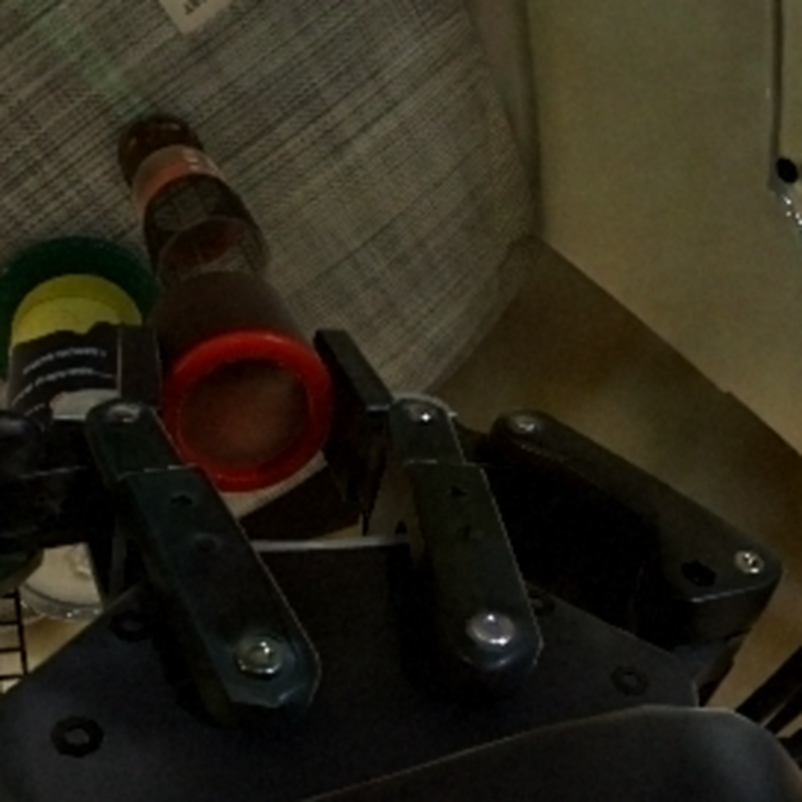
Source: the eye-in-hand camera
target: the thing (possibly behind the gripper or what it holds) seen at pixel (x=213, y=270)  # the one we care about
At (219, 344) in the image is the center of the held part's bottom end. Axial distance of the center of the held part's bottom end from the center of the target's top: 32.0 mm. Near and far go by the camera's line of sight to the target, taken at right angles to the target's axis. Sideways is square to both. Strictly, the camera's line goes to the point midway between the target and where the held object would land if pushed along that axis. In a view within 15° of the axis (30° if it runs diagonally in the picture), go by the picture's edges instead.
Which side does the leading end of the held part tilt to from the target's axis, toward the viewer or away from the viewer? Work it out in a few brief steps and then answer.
Leading end at (219, 344)
30 mm back along its center line: (236, 405)
If it were straight, that would be at (246, 419)
The difference has a component of 14.8 px toward the viewer
At about 3.66 px/mm, that's 14.8 / 3.66 = 4.0 mm
Its rear end leans asin(4.0 / 30) = 8° that way, so its leading end points away from the viewer
Answer: away
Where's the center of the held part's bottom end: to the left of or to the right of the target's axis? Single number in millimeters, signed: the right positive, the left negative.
-5.4
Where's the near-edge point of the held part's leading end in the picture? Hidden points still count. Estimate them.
(192, 274)
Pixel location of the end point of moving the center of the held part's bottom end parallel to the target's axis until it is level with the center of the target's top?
(198, 283)
